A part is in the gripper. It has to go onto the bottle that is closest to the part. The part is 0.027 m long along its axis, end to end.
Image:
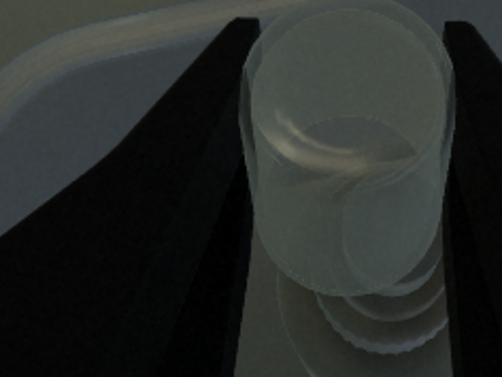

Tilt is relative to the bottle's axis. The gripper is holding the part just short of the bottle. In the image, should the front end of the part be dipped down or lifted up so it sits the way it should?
up
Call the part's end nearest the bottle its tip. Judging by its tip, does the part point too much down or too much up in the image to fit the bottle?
down
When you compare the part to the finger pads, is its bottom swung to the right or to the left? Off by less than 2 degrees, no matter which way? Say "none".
none
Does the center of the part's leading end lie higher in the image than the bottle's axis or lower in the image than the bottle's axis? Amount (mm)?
0 mm
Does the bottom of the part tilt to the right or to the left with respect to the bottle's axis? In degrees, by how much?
0 degrees
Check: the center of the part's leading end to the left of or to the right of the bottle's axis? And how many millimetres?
Left, 6 mm
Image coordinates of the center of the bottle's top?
(395, 222)
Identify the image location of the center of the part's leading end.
(347, 197)
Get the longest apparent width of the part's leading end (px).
190 px
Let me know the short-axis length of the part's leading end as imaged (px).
186 px
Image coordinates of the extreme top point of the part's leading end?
(349, 109)
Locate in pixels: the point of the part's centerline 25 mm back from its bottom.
(348, 91)
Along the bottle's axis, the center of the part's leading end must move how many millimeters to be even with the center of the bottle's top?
Unclear when looking along the axis: about 11 to 26 mm. A side view would help.
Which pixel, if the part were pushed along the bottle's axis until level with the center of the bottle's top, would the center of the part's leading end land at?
(348, 220)
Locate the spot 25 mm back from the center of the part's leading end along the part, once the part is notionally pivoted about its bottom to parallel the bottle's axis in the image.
(346, 142)
